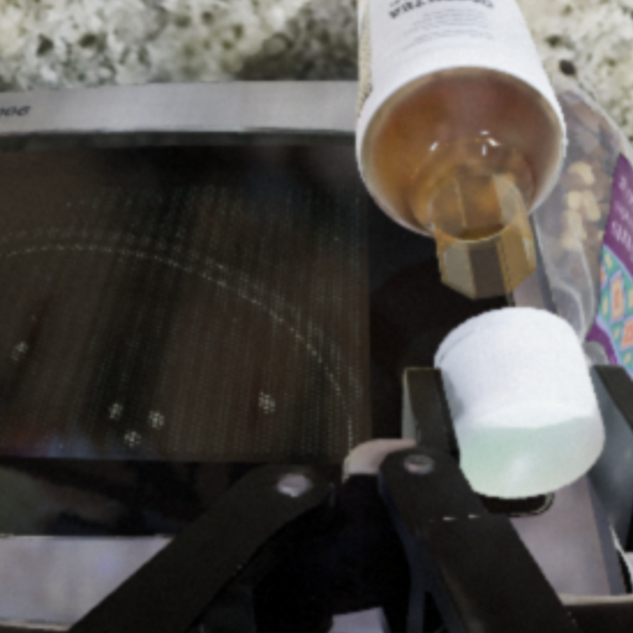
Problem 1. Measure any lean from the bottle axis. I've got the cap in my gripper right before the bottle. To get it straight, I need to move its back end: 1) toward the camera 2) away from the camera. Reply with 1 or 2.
1
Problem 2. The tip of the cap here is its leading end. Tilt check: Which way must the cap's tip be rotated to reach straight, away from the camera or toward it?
The tip must be rotated 3° away from the camera.
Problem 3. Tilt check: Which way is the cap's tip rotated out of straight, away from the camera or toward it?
The tip is rotated 3° toward the camera.
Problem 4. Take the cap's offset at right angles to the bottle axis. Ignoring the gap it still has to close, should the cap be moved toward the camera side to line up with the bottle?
No
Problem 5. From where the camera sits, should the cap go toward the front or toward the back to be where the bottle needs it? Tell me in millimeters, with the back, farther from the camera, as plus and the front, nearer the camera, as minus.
+8.4 mm
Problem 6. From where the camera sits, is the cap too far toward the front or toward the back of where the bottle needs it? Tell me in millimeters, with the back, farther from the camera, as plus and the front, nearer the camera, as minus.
-8.4 mm
